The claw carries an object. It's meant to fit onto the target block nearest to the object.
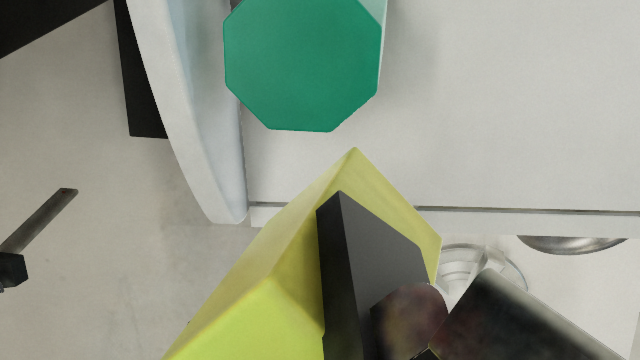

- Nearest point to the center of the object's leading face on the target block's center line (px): [288, 86]
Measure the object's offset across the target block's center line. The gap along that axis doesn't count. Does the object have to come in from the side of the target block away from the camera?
Yes
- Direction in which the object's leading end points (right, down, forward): [0.24, -0.35, 0.91]
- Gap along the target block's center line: 19.2 mm
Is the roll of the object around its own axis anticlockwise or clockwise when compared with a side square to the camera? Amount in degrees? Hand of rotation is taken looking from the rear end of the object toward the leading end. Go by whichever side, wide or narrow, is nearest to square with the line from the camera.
Clockwise, 23°
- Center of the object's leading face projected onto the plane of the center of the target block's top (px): [358, 191]
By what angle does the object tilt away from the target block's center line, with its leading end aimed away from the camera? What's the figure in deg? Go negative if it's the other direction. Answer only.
4
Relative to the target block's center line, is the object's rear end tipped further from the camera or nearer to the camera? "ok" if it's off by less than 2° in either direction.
Nearer
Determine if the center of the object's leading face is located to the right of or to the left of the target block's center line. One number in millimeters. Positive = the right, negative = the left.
21.6
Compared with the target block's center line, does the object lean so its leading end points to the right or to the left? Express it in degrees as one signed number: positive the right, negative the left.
8
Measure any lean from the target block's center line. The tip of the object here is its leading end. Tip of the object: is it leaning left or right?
Right.
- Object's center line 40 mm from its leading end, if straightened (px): [335, 348]
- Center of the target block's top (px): [302, 58]
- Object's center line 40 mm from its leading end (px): [307, 325]
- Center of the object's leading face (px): [352, 230]
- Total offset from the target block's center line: 36.7 mm
